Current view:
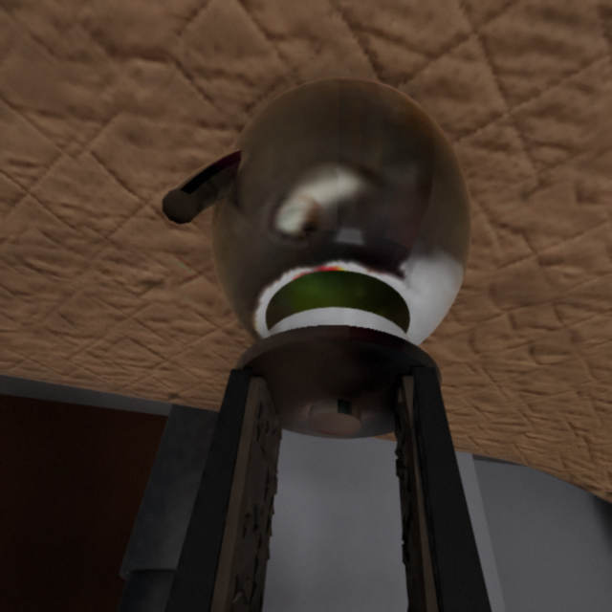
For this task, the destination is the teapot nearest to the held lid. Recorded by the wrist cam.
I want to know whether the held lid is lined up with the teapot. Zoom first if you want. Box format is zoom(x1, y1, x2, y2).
zoom(200, 180, 490, 470)
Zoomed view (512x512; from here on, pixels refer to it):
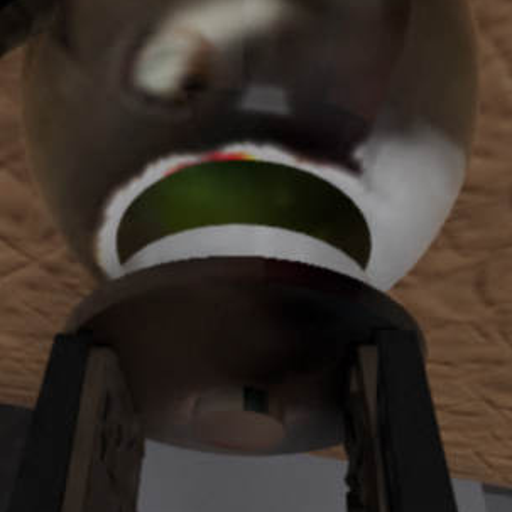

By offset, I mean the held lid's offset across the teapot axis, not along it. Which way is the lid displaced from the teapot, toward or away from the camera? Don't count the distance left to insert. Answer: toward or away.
toward

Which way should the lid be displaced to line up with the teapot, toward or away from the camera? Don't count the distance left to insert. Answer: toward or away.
away
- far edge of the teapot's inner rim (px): [240, 326]
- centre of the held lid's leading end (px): [241, 308]
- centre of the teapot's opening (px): [241, 253]
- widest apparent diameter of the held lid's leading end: 264 px
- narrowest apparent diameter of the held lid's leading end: 147 px
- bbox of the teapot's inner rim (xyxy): [115, 159, 370, 326]
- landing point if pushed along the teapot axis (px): [242, 224]
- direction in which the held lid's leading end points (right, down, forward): [0.07, -0.76, 0.65]
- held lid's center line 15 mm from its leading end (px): [239, 411]

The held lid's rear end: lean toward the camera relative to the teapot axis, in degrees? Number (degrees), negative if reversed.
-3

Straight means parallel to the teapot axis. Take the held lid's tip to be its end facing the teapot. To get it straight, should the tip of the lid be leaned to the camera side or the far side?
Lean it 3° to the far side.
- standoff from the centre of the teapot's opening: 15.7 mm
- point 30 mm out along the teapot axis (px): [239, 430]
